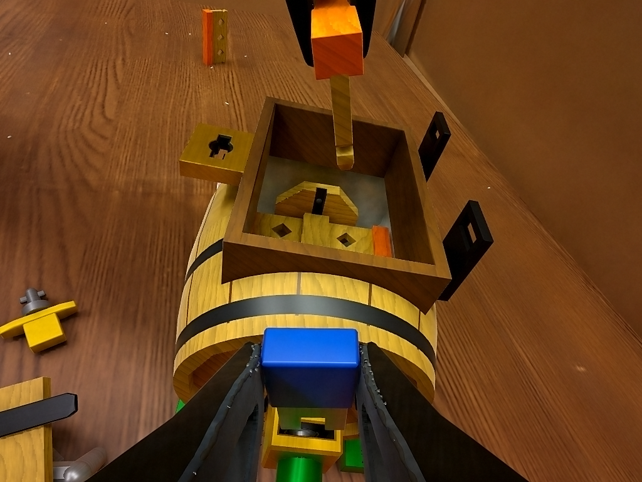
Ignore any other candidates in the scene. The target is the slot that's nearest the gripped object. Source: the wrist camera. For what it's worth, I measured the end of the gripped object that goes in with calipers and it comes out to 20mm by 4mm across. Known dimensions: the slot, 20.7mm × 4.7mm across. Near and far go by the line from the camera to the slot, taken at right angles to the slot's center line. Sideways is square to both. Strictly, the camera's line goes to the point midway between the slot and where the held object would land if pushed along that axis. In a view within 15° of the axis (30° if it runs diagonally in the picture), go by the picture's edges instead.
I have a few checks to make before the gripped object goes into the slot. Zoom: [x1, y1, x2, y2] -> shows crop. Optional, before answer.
[170, 232, 420, 482]
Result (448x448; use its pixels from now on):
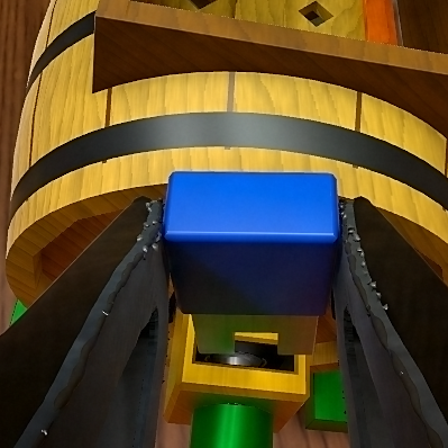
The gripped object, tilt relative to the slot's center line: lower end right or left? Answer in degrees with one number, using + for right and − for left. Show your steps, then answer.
Lower end at [256, 348]
50 mm back along its center line: [251, 205]
If it were straight, that would be at [332, 216]
The difference has a component of 74.9 px left
At about 8.0 px/mm, that's 74.9 / 8.0 = 9.4 mm
Its tail end leans asin(9.4 / 50) = 11° that way, so its lower end points right
Answer: 11
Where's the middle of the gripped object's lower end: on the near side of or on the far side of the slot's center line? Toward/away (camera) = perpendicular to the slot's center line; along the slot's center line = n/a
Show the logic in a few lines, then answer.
Lower end at [256, 348], slot at [246, 352]
Gap along the axis ≈ 23.5 mm
Pushed straight in, it lands at [234, 387]
Its miss has a component of 35.5 px to the near side
Scale that way ≈ 5.05 px/mm
Offset = 35.5 / 5.05 = 7.0 mm
Answer: near side
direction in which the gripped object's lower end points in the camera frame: [0.00, 0.71, 0.71]
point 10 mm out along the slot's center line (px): [255, 336]
